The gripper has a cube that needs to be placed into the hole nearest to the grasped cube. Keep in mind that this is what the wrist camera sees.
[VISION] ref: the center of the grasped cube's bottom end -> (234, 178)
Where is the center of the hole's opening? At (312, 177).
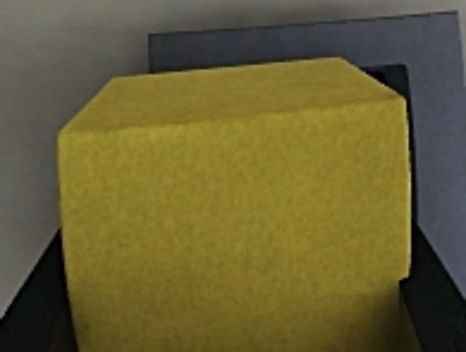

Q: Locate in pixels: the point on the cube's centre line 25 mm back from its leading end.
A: (236, 214)

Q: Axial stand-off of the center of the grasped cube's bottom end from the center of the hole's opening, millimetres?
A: Can't tell exactly from nearly end-on: about 12 to 31 mm. A side view would help.

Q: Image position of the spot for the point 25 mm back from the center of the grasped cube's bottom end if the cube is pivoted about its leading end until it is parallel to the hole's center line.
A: (234, 190)

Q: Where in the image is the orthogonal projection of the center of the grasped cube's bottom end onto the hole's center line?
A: (324, 186)

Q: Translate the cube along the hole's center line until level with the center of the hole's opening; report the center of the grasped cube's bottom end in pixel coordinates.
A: (234, 170)

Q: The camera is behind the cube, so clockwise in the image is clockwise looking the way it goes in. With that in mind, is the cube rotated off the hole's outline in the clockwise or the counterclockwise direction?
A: It's rotated off in the counterclockwise direction.

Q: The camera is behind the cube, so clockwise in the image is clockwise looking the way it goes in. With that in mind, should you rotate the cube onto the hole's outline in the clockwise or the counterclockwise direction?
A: Rotate it in the clockwise direction.

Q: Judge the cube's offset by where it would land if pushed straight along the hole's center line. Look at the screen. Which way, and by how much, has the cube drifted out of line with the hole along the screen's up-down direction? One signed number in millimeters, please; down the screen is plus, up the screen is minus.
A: -2.8 mm

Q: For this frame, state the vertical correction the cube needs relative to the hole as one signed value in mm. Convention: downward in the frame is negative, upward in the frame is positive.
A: -2.8 mm

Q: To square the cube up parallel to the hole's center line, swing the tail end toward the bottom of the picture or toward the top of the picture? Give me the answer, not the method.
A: Up

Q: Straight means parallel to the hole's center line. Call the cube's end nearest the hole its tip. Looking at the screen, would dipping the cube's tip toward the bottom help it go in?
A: Yes
